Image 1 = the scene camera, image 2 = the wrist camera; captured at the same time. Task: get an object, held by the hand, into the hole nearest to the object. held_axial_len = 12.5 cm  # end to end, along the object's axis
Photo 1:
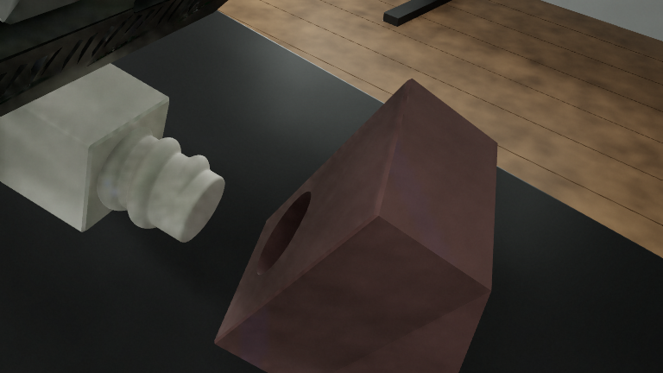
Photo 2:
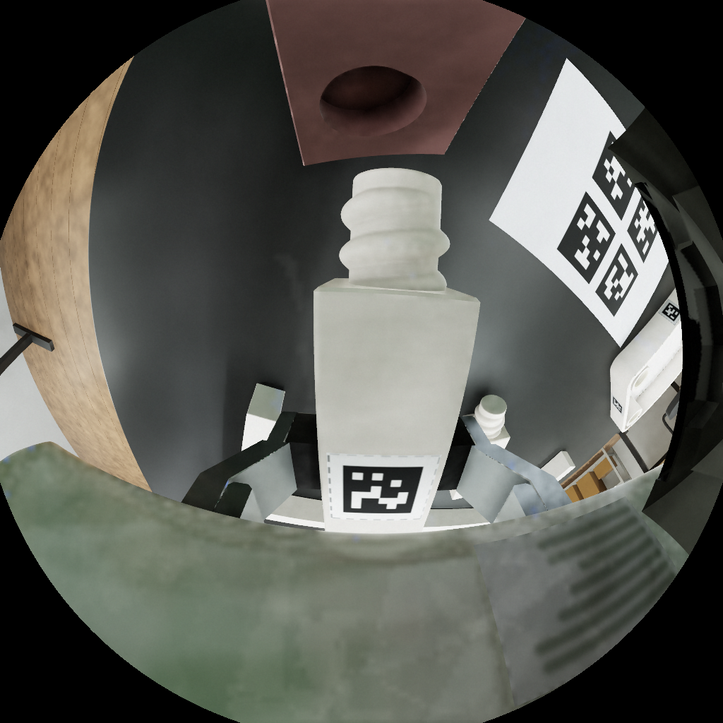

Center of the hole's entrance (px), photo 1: (283, 232)
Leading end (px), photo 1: (204, 210)
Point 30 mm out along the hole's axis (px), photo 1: (187, 172)
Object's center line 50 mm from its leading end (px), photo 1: (54, 120)
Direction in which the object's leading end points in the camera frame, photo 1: [0.86, 0.50, -0.10]
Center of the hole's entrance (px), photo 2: (375, 103)
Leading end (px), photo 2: (397, 181)
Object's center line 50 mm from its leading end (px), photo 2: (385, 381)
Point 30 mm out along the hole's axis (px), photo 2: (408, 198)
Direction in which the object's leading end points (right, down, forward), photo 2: [0.04, -0.93, -0.36]
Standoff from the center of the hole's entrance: 20.6 mm
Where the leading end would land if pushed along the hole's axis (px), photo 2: (378, 124)
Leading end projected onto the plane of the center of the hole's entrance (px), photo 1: (267, 249)
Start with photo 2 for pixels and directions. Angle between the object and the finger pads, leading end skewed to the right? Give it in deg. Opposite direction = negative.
1
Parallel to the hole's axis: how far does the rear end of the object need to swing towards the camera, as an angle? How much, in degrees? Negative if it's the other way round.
12
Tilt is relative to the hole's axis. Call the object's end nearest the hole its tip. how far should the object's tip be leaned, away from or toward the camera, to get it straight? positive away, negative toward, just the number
+12°
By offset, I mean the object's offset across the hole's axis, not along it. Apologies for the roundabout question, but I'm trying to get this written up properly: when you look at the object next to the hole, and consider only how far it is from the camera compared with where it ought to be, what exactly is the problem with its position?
It's too far from the camera
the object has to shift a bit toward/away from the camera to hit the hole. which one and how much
toward, 8.2 mm
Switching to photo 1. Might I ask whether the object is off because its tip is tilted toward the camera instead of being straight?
Yes
